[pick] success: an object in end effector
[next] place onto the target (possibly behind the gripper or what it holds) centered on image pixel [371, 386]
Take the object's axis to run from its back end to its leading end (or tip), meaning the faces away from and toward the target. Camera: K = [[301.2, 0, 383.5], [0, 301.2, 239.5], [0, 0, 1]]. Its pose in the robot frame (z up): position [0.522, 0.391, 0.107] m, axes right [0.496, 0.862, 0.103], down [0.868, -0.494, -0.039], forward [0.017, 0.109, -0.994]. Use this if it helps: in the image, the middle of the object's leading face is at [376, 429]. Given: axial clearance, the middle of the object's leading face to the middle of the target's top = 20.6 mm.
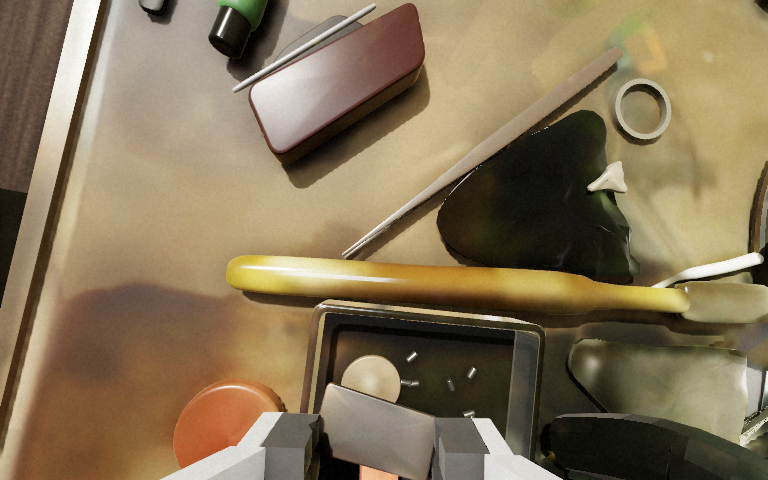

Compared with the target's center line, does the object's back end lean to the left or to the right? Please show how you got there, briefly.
Leading end at [376, 429]
10 mm back along its center line: [375, 443]
If it were straight, that would be at [379, 454]
The difference has a component of 2.6 px to the left
At about 4.36 px/mm, that's 2.6 / 4.36 = 0.6 mm
Its back end leans asin(0.6 / 10) = 3° that way, so its leading end points to the right
So: left
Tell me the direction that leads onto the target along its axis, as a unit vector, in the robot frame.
[0.00, 0.00, -1.00]
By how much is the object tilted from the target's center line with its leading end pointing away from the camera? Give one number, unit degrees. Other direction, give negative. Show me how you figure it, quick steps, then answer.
If it were straight, the object would be seen about 30° from end-on
It's seen about 16° from end-on
Its back end leans 30 - 16 = 14° nearer to the camera, so its leading end points further from the camera
So: +14
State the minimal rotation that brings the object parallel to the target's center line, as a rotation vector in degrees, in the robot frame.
[2, 15, 0]
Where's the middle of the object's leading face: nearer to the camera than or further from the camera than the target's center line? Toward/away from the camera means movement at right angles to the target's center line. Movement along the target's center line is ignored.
further
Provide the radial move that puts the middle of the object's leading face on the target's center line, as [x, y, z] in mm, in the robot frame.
[-1.7, 0.9, 0.0]
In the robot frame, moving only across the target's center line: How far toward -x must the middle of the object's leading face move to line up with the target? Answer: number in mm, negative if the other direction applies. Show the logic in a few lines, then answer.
Move to the right ≈ 0.2 mm, along [0.38, 0.93, 0.00]
Move further from the camera ≈ -2.0 mm, along [0.93, -0.38, 0.00]
x: 0.2 × 0.38 + -2.0 × 0.93 = -1.8 mm
So: +1.8
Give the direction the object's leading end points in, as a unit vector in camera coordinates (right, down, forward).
[-0.01, 0.28, 0.96]
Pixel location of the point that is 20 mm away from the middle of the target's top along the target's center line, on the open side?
[375, 420]
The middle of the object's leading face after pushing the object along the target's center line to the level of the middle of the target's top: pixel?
[371, 392]
